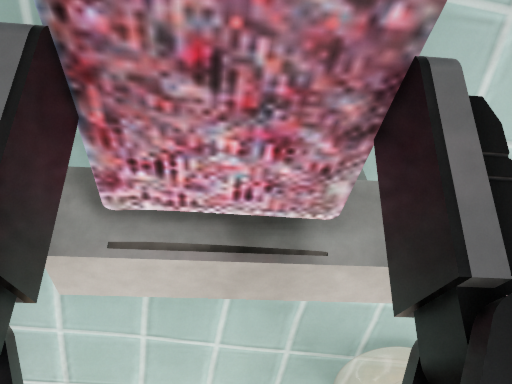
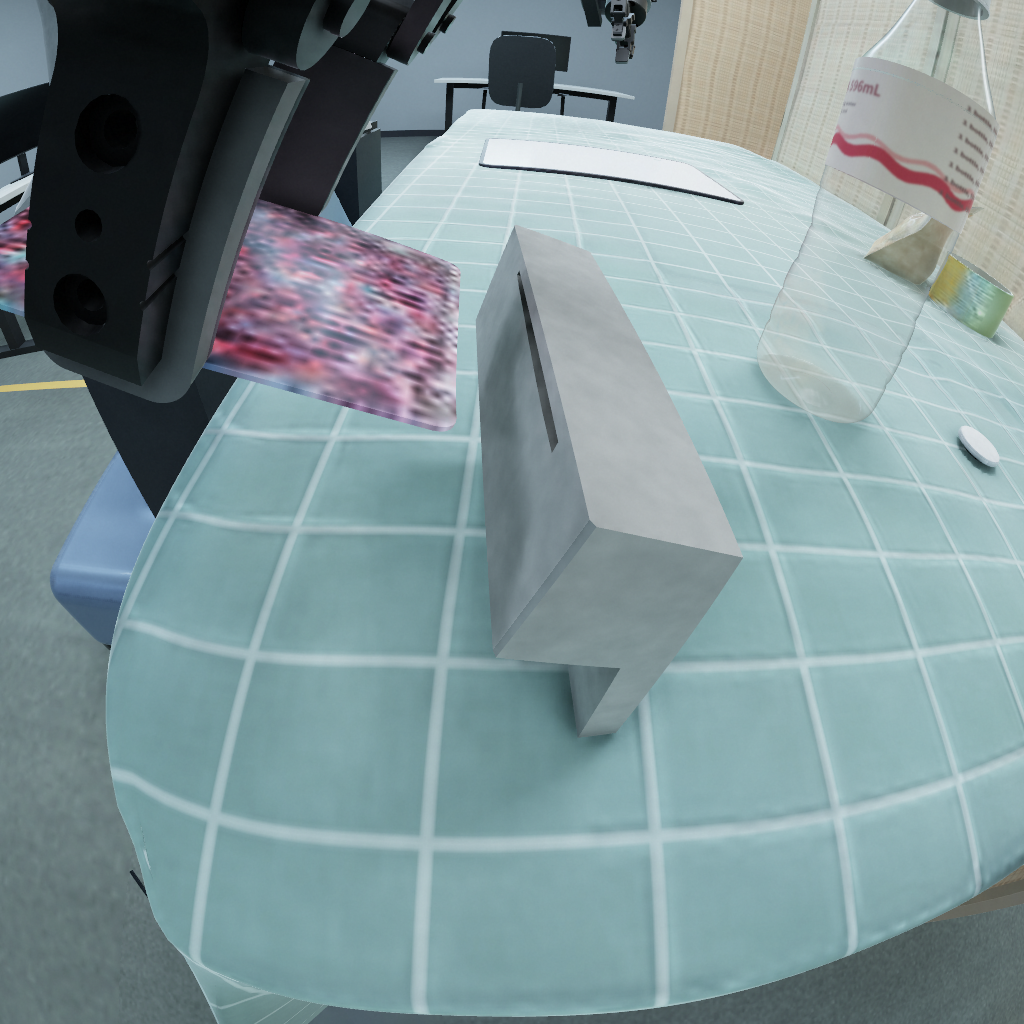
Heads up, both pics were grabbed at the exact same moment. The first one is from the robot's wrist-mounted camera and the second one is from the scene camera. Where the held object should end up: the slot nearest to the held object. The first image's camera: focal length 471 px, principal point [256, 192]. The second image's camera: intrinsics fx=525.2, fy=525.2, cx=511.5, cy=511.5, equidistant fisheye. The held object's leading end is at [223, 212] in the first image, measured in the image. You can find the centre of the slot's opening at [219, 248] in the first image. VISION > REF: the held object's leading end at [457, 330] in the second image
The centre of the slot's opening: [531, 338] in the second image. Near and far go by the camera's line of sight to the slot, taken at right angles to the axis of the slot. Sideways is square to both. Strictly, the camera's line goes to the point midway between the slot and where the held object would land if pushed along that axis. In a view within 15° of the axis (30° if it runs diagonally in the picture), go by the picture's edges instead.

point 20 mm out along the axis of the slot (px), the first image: [221, 202]
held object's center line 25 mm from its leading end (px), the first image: [227, 150]
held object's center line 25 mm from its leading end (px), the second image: [316, 282]
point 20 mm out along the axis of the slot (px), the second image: [417, 305]
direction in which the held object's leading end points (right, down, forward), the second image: [0.89, 0.26, 0.38]
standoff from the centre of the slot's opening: 12 mm
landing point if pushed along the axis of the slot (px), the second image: [524, 349]
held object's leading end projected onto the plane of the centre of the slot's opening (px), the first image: [221, 239]

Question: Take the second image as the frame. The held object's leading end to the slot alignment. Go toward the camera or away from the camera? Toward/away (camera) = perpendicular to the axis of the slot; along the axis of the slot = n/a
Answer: toward

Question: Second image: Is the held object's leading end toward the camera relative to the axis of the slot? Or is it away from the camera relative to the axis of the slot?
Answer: away

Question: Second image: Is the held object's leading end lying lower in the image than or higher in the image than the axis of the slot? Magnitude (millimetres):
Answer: 2 mm lower

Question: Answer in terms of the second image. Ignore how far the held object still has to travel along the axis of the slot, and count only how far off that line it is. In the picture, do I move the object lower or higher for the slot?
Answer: Move it higher in the picture.

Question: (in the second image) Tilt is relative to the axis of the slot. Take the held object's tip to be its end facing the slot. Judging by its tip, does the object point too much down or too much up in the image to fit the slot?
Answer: down

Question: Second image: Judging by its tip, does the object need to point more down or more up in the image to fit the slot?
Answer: up

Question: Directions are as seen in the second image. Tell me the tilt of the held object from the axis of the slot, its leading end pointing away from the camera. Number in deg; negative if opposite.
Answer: 2.1

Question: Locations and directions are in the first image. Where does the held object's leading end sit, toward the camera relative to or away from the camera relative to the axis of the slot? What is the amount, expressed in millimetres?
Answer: 3 mm away

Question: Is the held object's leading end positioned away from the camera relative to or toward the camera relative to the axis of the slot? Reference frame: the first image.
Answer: away
